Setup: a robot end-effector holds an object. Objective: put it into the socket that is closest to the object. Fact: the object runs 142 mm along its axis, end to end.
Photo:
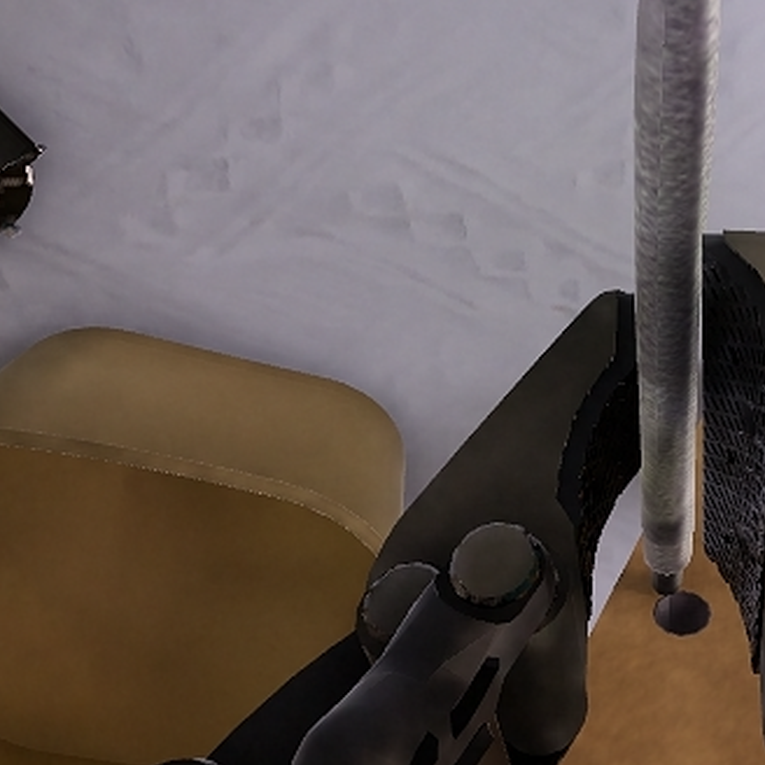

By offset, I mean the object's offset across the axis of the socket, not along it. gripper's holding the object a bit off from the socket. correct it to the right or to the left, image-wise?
to the right

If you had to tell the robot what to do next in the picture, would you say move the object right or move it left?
I'd say move it right.

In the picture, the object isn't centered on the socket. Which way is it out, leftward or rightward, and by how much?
Leftward, 3.1 mm

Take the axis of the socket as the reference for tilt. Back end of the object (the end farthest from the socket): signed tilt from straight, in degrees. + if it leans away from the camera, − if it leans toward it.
-17°

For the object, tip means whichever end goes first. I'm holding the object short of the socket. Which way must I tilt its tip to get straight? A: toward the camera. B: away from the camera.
A

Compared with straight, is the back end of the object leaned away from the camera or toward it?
Toward the camera

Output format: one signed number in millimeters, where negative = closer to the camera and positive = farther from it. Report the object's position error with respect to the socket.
6.4

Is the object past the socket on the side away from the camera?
Yes

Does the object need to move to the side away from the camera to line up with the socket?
No
